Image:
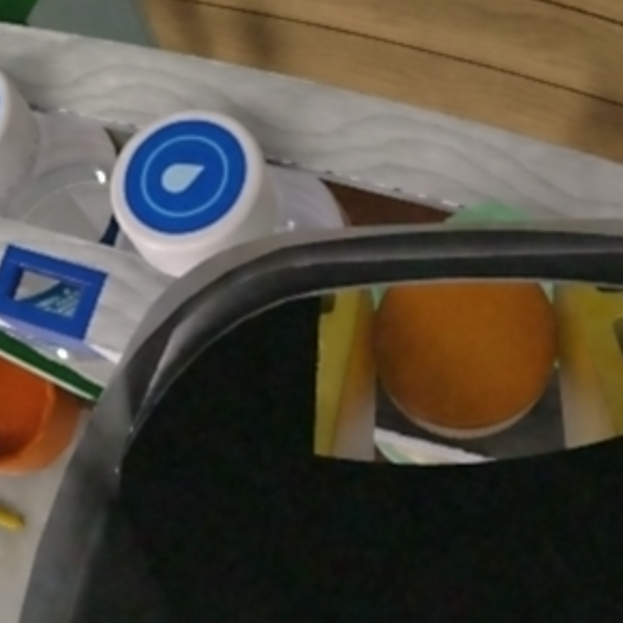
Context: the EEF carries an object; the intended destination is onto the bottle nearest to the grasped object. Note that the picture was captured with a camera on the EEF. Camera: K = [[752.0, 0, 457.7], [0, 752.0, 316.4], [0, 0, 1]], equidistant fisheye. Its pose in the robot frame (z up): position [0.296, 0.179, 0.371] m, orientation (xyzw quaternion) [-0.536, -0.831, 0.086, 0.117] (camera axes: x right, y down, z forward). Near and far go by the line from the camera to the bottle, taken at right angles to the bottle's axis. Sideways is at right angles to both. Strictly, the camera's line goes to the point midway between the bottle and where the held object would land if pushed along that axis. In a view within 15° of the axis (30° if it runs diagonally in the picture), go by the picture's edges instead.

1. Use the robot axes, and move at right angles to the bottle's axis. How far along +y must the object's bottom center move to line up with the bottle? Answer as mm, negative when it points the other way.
-1
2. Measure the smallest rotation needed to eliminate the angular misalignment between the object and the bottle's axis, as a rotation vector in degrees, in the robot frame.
[-4, -4, 0]
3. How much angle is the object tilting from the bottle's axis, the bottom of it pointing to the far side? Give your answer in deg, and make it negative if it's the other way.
+4.2
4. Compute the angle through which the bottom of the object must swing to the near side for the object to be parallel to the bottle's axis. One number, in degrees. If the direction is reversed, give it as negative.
+4.2
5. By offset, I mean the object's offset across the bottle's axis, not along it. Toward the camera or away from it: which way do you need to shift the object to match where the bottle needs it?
Away
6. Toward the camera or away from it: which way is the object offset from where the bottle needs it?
Toward
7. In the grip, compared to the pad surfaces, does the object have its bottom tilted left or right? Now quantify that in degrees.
left, 0.6°
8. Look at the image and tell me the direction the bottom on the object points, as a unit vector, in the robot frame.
[-0.07, 0.08, -0.99]
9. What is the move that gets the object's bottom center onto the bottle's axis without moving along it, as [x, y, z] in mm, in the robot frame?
[-17.8, -1.2, 0.0]
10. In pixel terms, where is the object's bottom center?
x=464, y=350
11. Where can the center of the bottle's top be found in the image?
x=495, y=265
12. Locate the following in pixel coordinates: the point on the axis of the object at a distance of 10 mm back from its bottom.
x=465, y=337
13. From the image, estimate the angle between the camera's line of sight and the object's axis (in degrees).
11.1°
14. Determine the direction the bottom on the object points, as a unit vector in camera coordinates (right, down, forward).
[0.00, 0.23, 0.97]
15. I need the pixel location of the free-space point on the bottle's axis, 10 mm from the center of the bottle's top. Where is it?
x=503, y=245
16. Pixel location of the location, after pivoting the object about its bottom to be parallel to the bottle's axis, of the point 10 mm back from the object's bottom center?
x=471, y=335
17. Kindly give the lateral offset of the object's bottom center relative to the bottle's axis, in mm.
18 mm
